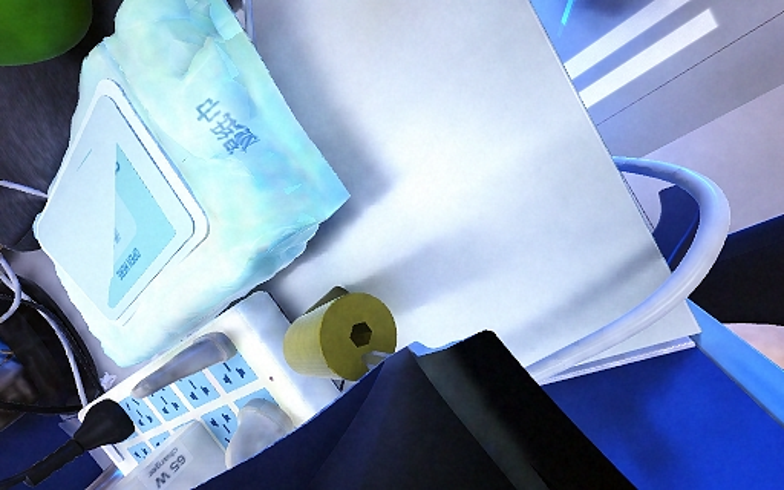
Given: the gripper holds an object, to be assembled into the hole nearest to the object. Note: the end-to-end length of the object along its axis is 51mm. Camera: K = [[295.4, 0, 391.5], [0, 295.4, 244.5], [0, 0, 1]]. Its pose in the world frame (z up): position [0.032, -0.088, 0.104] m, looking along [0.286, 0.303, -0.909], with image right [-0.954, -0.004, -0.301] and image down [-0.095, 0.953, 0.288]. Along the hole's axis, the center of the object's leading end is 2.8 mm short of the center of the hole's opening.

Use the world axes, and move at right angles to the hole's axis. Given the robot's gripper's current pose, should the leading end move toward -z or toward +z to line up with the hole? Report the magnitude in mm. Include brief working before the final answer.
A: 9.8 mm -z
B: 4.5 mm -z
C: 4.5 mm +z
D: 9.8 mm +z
Move toward the bottom of the picture ≈ -7.6 mm, along [-0.29, 0.80, 0.52]
Move further from the camera ≈ 0.8 mm, along [-0.68, 0.21, -0.70]
z: -7.6 × 0.52 + 0.8 × -0.7 = -4.5 mm
So: B

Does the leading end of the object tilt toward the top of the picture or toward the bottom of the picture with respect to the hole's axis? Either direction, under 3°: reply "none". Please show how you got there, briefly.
Leading end at (364, 358)
10 mm back along its center line: (379, 362)
If it were straight, that would be at (378, 357)
The difference has a component of 4.5 px toward the bottom of the picture
At about 3.62 px/mm, that's 4.5 / 3.62 = 1.2 mm
Its rear end leans asin(1.2 / 10) = 7° that way, so its leading end points toward the top of the picture
So: Up

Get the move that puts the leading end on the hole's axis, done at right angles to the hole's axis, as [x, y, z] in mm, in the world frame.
[1.6, -5.9, -4.5]

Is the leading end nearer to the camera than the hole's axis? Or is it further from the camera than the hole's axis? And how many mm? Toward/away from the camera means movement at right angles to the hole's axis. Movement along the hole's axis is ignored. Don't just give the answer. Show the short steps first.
Leading end at (364, 358), hole at (361, 334)
Gap along the axis ≈ 2.8 mm
Pushed straight in, it lands at (360, 358)
Its miss has a component of 2.2 px nearer to the camera
Scale that way ≈ 2.74 px/mm
Offset = 2.2 / 2.74 = 0.8 mm
So: 0.8 mm nearer

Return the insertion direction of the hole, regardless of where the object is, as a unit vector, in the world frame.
[0.68, 0.55, -0.48]

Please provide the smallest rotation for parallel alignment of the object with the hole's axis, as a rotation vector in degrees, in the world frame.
[4, 0, 6]

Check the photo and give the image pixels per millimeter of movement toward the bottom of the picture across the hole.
3.1

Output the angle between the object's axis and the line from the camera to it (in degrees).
28

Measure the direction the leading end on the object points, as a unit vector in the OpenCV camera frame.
[-0.53, 0.20, 0.82]

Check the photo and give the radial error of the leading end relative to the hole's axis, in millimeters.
7.6

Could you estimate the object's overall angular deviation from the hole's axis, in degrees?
7
